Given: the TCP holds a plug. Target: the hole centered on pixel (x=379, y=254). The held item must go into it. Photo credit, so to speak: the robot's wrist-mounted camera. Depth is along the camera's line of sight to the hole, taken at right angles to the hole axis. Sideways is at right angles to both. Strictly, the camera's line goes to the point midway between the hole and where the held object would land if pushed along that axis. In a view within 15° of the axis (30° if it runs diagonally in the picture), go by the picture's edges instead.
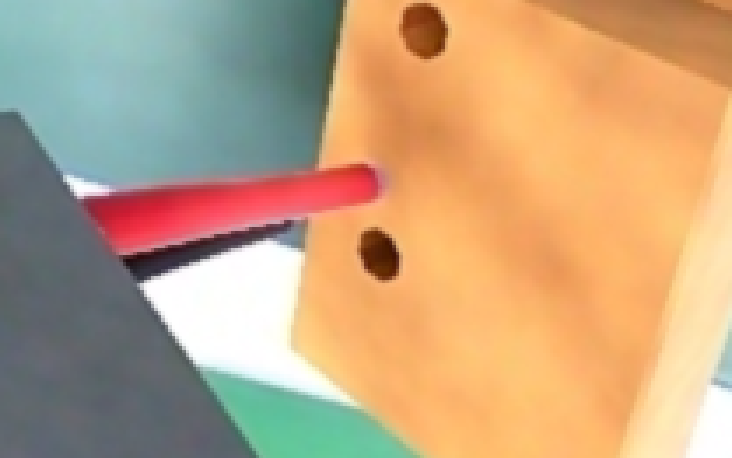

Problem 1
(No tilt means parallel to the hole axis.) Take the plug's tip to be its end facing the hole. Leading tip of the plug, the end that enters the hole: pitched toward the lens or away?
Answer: Away
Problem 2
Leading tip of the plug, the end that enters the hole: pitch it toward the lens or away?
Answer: Toward the lens
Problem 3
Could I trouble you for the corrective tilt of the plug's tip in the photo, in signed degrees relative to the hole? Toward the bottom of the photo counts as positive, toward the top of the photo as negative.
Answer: -7°
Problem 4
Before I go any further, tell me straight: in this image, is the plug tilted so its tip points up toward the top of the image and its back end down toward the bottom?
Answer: No
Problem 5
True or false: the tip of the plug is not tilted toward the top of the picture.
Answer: True
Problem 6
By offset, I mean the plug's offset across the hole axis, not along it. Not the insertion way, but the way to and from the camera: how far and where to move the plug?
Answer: 7.9 mm farther from the camera
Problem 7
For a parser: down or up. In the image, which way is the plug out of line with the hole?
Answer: up
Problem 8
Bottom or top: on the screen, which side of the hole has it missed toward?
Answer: top
